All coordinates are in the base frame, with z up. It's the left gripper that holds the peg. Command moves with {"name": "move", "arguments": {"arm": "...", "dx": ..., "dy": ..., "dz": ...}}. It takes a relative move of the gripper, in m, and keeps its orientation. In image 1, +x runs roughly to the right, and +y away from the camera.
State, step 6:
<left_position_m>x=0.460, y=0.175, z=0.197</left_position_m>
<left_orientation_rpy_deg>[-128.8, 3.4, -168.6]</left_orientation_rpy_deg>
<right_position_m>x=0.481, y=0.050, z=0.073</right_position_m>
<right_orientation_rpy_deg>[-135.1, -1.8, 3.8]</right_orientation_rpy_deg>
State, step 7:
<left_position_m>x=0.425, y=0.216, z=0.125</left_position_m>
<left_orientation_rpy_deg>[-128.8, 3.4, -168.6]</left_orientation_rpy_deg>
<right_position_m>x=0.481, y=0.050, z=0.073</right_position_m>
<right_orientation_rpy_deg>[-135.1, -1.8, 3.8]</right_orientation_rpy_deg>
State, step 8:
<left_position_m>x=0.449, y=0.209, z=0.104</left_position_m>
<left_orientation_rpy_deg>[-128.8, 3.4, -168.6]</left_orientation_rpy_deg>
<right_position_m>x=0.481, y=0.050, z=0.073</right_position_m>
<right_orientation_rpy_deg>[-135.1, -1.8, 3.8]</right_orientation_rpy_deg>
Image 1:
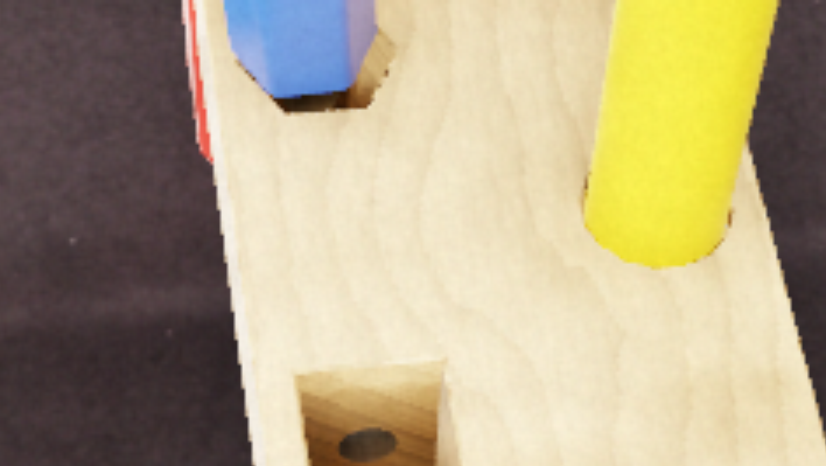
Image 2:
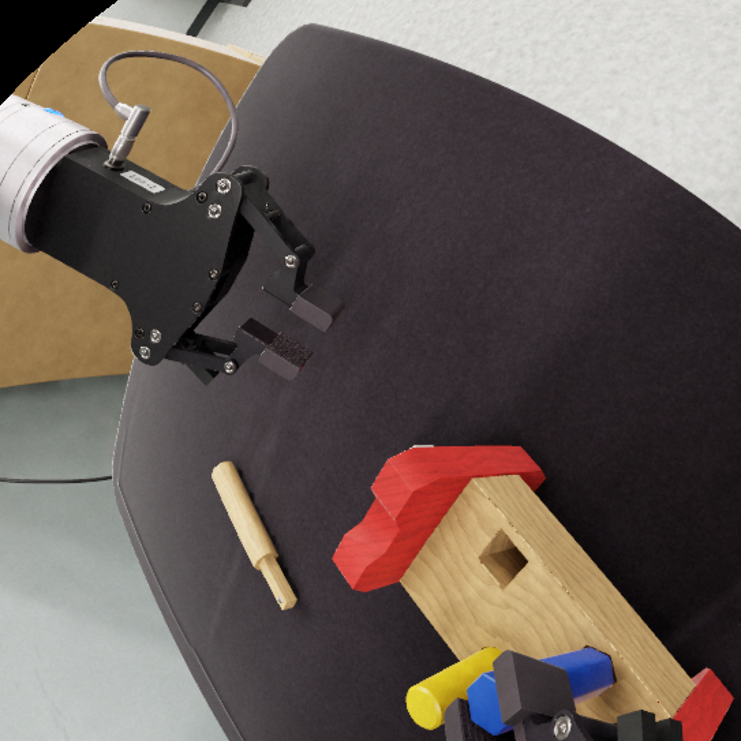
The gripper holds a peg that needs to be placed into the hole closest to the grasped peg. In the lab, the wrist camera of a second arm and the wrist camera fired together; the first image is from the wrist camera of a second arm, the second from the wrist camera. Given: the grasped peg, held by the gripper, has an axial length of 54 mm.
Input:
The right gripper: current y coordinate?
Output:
0.050 m

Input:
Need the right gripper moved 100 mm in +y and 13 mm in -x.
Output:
{"name": "move", "arguments": {"arm": "right", "dx": -0.013, "dy": 0.100, "dz": 0.000}}

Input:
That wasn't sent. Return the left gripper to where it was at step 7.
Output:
{"name": "move", "arguments": {"arm": "left", "dx": -0.024, "dy": 0.007, "dz": 0.021}}

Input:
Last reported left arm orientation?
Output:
[-128.8, 3.4, -168.6]

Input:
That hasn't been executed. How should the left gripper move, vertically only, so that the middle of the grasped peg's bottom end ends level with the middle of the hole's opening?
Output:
{"name": "move", "arguments": {"arm": "left", "dx": 0.000, "dy": 0.000, "dz": -0.002}}
